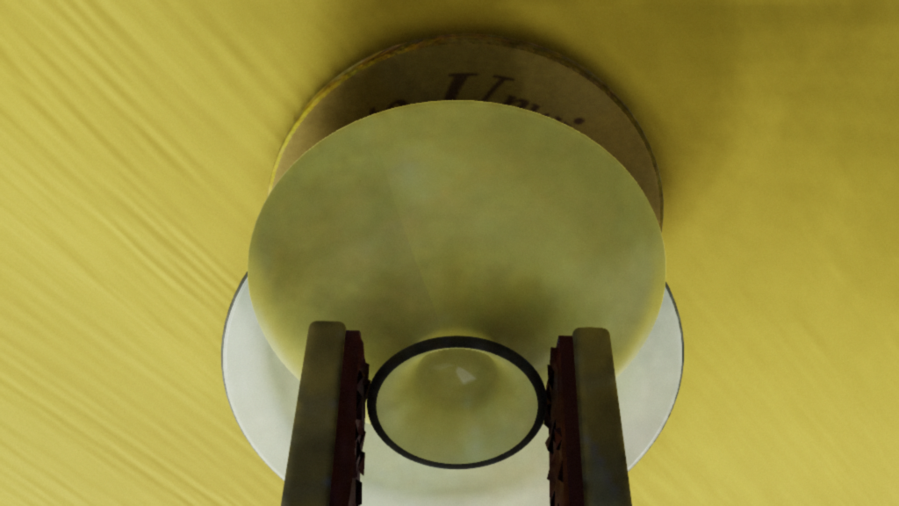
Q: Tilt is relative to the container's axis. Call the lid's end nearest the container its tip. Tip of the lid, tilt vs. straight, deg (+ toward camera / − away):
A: 4°
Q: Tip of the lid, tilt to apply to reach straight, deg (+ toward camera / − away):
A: -4°
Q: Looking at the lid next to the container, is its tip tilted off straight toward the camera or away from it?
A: Its tip is tilted off toward the camera.
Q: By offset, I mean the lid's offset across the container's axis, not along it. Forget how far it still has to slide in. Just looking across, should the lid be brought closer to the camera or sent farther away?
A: farther away
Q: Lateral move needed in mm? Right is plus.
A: -1.1 mm
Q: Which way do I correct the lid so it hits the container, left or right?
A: left
